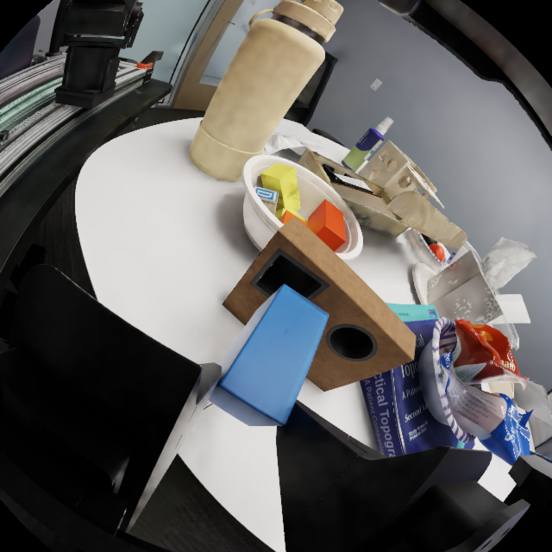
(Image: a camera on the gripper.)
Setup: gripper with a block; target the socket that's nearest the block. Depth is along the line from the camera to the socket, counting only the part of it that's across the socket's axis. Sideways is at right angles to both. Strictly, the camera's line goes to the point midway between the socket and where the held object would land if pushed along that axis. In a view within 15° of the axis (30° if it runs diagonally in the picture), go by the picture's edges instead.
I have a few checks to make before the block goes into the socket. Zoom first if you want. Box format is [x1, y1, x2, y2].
[210, 250, 440, 480]
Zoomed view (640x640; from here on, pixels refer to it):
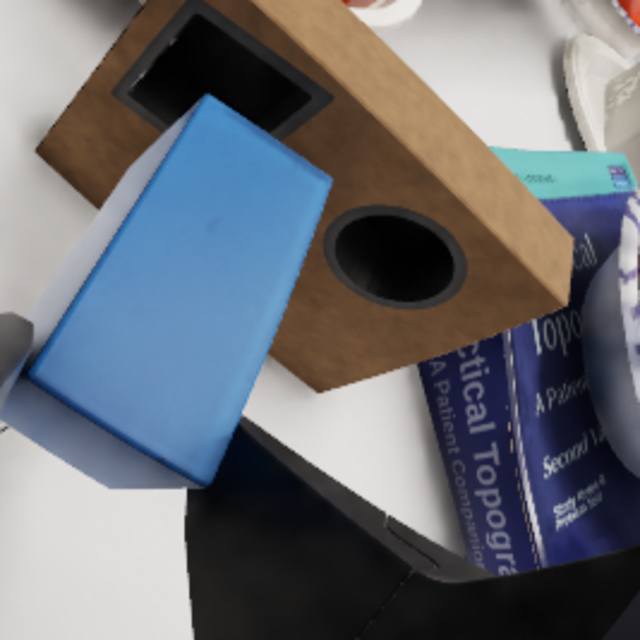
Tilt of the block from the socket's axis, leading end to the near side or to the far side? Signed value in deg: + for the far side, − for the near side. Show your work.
If it were straight, the block would be seen about 48° from end-on
It's seen about 49° from end-on
Its back end leans 49 - 48 = 1° to the far side, so its leading end points to the near side
Answer: -1
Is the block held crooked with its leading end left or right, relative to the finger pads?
Right
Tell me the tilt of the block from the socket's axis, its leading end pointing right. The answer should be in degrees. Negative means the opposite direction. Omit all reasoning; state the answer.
-4
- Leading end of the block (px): x=225, y=170
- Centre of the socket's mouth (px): x=212, y=95
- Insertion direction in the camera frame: [0.46, -0.52, 0.72]
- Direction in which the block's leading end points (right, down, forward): [0.40, -0.57, 0.72]
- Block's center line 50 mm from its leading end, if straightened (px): x=91, y=362
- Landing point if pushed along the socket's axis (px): x=263, y=114
